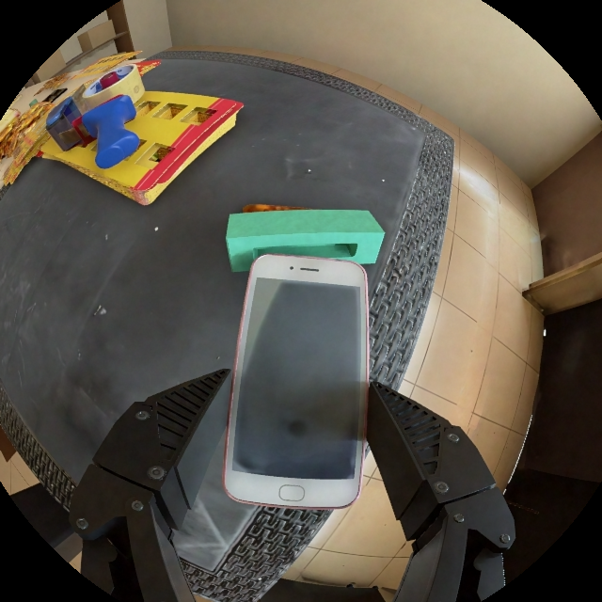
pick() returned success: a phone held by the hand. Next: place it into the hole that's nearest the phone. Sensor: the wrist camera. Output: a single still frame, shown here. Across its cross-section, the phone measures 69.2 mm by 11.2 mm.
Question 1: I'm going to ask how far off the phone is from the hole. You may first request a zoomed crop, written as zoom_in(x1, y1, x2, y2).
zoom_in(130, 180, 490, 540)
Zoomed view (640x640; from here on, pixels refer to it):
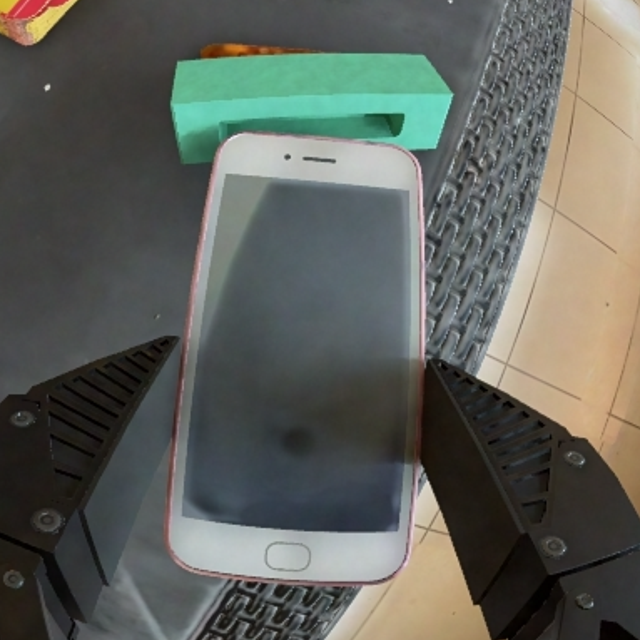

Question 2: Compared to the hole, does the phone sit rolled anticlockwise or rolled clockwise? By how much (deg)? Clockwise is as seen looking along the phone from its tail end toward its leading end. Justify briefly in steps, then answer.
Across its leading end, its midline runs from [237, 135] to [402, 151]
Matched to the hole, that would run from [237, 135] to [401, 152]
So it's rolled about 1° anticlockwise
=> anticlockwise, 1°

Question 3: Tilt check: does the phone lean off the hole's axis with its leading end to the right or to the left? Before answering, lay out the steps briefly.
Leading end at [320, 142]
50 mm back along its center line: [309, 283]
If it were straight, that would be at [353, 261]
The difference has a component of 50.0 px to the left
At about 3.52 px/mm, that's 50.0 / 3.52 = 14.2 mm
Its tail end leans asin(14.2 / 50) = 16° that way, so its leading end points to the right
=> right

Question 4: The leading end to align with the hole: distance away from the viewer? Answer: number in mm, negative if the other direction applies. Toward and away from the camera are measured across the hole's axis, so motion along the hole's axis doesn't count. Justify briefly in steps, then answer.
Leading end at [320, 142], hole at [314, 128]
Gap along the axis ≈ 11.2 mm
Pushed straight in, it lands at [314, 123]
Its miss has a component of 4.7 px toward the viewer
Scale that way ≈ 2.11 px/mm
Offset = 4.7 / 2.11 = 2.2 mm
=> +2.2

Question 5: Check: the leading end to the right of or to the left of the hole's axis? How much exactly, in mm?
right, 0.6 mm

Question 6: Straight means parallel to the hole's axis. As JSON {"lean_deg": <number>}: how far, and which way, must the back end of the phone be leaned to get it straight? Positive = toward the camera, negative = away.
{"lean_deg": 13}

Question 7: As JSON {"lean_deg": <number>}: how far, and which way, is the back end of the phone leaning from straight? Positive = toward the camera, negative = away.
{"lean_deg": -13}
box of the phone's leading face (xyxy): [236, 127, 405, 159]
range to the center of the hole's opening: 15.9 cm
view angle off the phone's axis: 56°
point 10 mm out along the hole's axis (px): [319, 145]
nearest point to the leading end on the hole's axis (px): [320, 147]
